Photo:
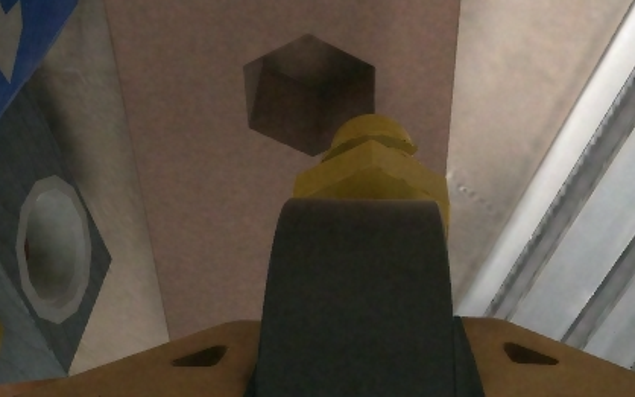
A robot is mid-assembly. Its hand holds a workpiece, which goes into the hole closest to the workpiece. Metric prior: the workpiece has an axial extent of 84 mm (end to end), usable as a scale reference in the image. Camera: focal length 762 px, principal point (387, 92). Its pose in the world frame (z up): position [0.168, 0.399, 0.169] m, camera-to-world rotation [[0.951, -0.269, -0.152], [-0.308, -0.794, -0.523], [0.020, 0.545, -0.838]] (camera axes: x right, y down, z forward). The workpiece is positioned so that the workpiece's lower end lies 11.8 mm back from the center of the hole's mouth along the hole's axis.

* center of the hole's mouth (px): (310, 98)
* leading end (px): (371, 144)
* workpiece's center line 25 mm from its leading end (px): (370, 225)
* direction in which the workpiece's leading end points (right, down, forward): [-0.01, -0.45, 0.89]
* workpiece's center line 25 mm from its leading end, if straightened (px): (372, 238)
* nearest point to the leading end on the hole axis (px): (306, 133)
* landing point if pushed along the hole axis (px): (371, 109)
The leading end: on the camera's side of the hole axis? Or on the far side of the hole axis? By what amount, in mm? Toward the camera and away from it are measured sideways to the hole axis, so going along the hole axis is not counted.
1.8 mm to the far side
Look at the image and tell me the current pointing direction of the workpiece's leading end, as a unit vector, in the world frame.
[-0.02, -0.11, -0.99]
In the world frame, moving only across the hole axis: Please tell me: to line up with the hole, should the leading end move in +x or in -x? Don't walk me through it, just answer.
-x
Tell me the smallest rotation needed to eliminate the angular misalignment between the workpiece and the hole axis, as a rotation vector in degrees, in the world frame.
[6, -1, 0]
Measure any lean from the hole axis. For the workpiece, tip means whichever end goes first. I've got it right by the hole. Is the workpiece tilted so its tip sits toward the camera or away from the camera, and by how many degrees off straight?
Tip away from the camera, 6°
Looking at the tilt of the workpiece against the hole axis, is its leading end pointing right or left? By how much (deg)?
1° right
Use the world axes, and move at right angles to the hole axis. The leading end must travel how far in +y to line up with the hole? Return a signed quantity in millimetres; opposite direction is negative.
6.3
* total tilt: 6°
